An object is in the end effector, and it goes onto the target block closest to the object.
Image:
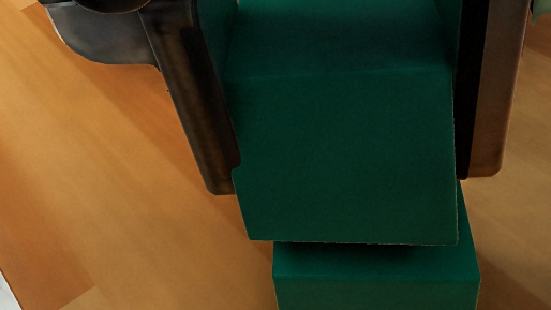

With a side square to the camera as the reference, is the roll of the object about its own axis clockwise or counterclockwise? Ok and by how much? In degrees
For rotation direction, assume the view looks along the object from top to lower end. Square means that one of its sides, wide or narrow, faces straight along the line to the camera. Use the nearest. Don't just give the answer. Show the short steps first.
Across its lower end, its midline runs from [263, 176] to [452, 174]
Square to the camera, that would run from [262, 185] to [450, 165]
So it's rolled about 9° clockwise
=> Clockwise, 9 degrees
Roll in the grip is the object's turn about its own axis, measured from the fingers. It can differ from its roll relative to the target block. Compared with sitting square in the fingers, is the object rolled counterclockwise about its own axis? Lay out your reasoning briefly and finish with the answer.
Across its lower end, its midline runs from [263, 176] to [452, 174]
Square in the fingers, that would run from [262, 182] to [451, 168]
So it's rolled about 6° clockwise
=> No
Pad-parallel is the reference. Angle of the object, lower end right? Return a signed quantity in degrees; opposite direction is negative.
0
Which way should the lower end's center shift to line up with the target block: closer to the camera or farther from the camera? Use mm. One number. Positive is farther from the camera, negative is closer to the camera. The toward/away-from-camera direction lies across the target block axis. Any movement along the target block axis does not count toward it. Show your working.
Lower end at [353, 175], target block at [367, 199]
Gap along the axis ≈ 3.9 mm
Pushed straight on, it lands at [354, 191]
Its miss has a component of 7.5 px farther from the camera
Scale that way ≈ 4.81 px/mm
Offset = 7.5 / 4.81 = 1.6 mm
=> -1.6
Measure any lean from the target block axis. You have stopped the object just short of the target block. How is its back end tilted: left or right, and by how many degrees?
Left, 5°
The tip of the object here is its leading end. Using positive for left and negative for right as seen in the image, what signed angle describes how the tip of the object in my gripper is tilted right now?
-5°
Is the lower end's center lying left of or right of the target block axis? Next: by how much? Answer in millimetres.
Left, 2.0 mm
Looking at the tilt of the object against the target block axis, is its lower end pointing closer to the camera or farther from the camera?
Closer
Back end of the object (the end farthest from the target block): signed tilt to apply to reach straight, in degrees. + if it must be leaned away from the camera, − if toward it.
-6°
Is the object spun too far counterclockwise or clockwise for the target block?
Clockwise
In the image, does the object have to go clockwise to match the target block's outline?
No.
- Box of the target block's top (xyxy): [270, 132, 482, 281]
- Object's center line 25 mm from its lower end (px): [334, 40]
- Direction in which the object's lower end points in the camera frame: [0.24, 0.82, 0.52]
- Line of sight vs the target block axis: 40 degrees
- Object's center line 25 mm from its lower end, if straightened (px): [349, 51]
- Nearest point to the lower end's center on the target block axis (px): [367, 183]
